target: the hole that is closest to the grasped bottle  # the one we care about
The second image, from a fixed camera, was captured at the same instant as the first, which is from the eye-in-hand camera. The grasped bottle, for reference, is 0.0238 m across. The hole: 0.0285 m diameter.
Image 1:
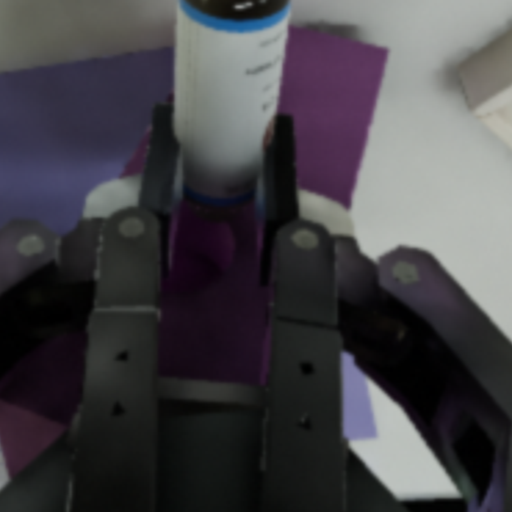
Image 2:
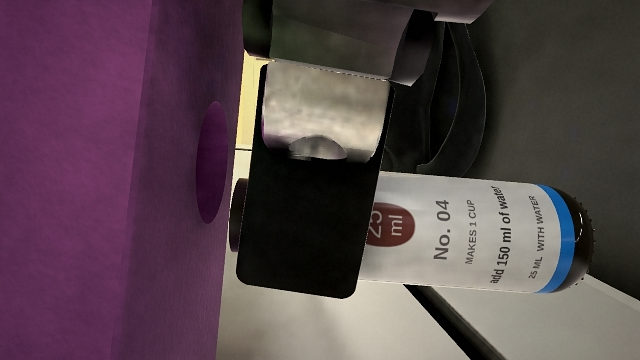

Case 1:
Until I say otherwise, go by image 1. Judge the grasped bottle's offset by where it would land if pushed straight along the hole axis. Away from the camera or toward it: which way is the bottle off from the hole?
away
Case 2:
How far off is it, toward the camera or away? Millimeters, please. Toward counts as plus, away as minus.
-9.0 mm
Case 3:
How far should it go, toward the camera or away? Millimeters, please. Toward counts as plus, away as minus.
+9.0 mm
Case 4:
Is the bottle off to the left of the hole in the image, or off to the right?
It's off to the right.
